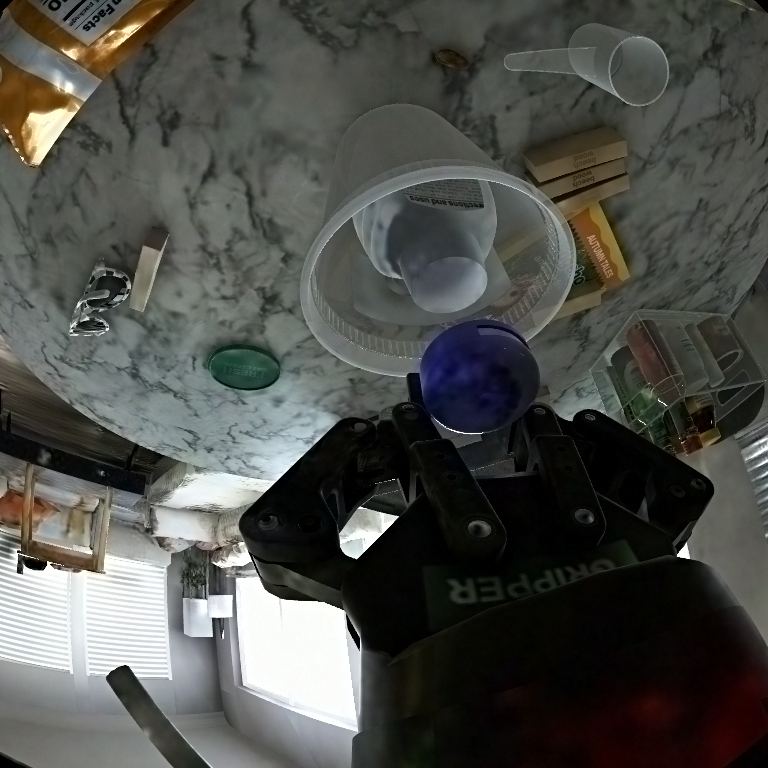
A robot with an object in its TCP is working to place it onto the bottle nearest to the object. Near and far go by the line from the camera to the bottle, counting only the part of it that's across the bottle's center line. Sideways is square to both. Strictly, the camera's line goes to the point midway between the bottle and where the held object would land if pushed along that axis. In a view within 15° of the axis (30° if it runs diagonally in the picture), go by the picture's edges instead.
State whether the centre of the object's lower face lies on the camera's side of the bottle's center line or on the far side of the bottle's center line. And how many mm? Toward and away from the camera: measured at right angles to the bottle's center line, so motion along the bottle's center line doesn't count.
far side, 9.0 mm

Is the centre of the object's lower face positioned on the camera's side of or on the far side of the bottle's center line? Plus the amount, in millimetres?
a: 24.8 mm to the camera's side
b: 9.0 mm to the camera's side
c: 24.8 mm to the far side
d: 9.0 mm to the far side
d

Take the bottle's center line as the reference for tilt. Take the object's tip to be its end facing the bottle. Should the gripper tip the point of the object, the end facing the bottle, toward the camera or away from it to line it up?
Toward the camera
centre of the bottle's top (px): x=449, y=287
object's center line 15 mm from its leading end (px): x=485, y=396
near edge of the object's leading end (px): x=461, y=322
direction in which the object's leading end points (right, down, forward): [-0.01, -0.65, 0.76]
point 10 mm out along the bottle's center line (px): x=455, y=305

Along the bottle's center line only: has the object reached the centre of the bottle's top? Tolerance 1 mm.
no
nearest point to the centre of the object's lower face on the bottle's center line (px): x=470, y=355
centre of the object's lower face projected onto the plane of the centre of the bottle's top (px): x=455, y=301
